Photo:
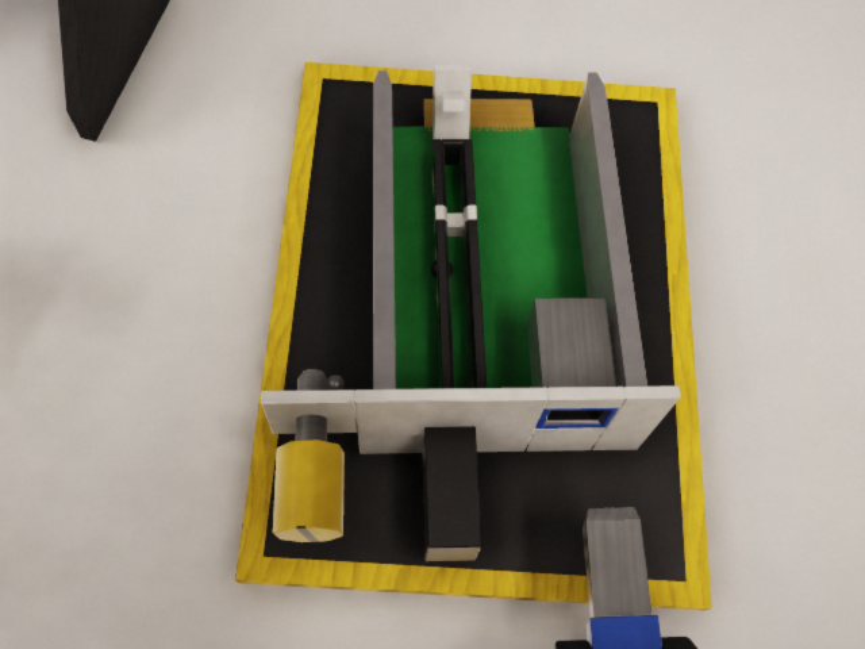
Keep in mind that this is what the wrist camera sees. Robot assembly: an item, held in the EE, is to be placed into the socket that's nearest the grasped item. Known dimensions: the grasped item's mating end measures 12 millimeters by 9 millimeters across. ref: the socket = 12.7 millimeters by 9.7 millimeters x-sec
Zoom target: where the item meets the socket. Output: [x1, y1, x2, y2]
[410, 289, 770, 649]
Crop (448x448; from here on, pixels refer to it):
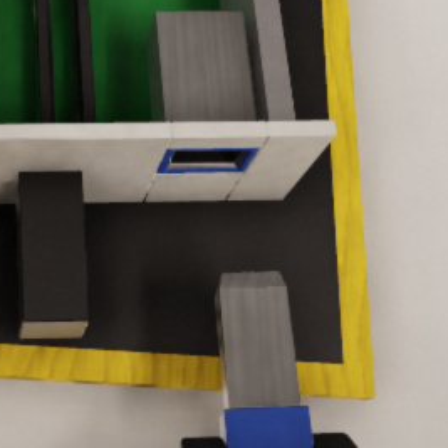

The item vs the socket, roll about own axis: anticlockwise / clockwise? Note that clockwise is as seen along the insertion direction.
Anticlockwise

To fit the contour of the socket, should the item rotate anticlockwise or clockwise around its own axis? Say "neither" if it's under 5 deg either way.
Clockwise

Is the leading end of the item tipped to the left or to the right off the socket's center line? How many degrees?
0 deg

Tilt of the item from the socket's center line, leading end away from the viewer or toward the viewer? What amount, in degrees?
0 deg

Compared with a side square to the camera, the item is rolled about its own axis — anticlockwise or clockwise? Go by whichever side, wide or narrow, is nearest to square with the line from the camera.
Clockwise

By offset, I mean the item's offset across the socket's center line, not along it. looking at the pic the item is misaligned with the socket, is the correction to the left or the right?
to the left
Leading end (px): (248, 276)
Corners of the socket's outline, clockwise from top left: (175, 152), (249, 151), (236, 170), (166, 171)
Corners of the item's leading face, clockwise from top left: (218, 272), (281, 269), (276, 280), (215, 282)
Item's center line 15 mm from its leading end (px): (257, 362)
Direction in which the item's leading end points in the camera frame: [-0.02, -0.91, 0.42]
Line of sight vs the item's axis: 78 deg
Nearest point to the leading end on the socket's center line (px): (218, 275)
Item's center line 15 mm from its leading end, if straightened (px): (257, 362)
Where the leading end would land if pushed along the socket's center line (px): (235, 162)
